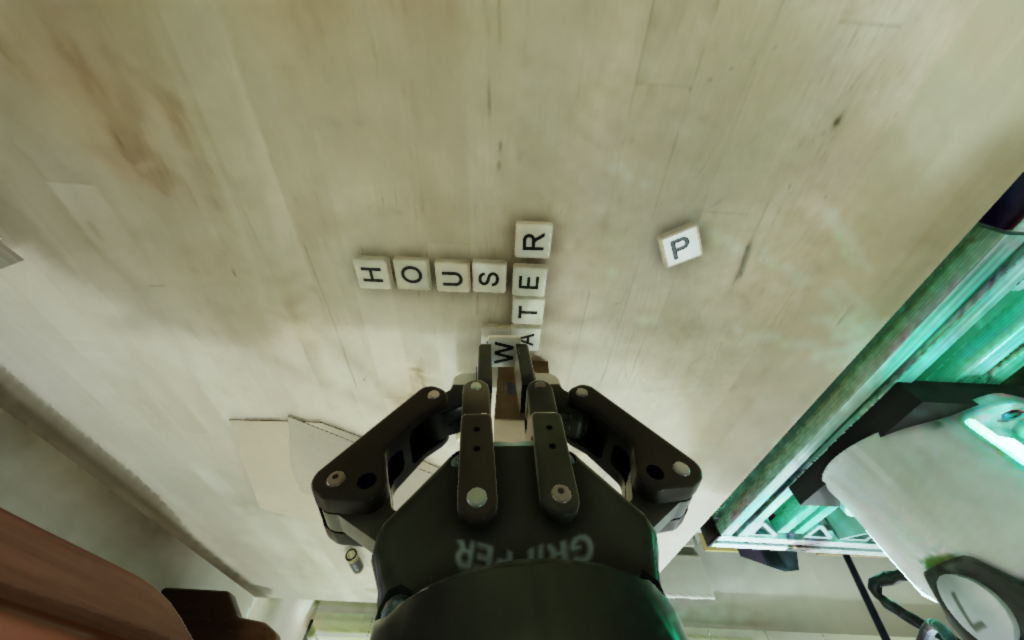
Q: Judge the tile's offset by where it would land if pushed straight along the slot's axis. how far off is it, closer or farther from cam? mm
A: farther, 2 mm
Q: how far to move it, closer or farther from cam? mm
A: closer, 2 mm
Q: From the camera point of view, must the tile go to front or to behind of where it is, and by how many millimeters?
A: To front, 2 mm
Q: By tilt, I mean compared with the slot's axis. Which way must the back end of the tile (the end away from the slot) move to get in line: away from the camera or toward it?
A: Toward it
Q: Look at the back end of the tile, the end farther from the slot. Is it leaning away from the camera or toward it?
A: Away
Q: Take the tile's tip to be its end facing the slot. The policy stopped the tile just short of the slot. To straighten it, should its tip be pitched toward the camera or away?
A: Its tip should be pitched away from the camera.
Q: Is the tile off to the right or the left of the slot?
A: It's off to the left.
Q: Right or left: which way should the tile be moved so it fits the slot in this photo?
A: right
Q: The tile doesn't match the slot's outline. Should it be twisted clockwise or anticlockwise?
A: clockwise
